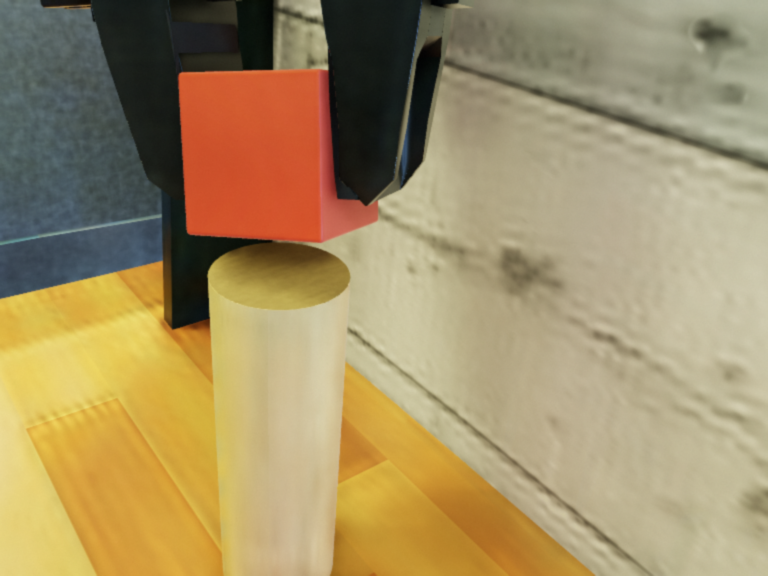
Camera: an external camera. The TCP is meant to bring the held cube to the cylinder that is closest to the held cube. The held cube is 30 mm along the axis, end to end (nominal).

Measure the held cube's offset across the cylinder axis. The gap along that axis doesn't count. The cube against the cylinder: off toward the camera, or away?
away
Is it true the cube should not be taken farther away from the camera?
Yes
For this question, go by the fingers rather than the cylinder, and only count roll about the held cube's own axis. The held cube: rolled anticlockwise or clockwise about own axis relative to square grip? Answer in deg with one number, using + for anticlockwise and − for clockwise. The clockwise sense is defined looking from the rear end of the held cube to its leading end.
-3.1
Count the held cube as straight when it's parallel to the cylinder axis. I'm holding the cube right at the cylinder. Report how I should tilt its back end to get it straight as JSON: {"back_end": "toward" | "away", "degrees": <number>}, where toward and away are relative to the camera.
{"back_end": "toward", "degrees": 16.4}
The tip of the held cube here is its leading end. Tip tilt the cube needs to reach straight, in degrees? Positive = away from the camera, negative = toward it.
+16.4°
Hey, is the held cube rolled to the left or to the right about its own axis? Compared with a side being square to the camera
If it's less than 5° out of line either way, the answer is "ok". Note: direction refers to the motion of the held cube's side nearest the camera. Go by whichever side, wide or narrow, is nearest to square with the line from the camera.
Left
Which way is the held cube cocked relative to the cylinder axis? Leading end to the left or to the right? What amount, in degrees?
2.4° right
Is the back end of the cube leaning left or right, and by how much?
Left, 2.4°
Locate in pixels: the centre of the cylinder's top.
[280, 273]
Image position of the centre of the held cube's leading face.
[288, 228]
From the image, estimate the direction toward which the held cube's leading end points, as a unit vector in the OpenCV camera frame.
[0.00, 0.97, 0.23]
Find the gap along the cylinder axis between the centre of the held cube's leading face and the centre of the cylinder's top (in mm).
8
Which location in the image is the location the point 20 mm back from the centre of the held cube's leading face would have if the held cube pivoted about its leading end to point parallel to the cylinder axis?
[289, 134]
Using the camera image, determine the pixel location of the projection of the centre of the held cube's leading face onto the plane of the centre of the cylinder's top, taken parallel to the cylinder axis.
[287, 262]
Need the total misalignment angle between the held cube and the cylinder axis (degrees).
16.6
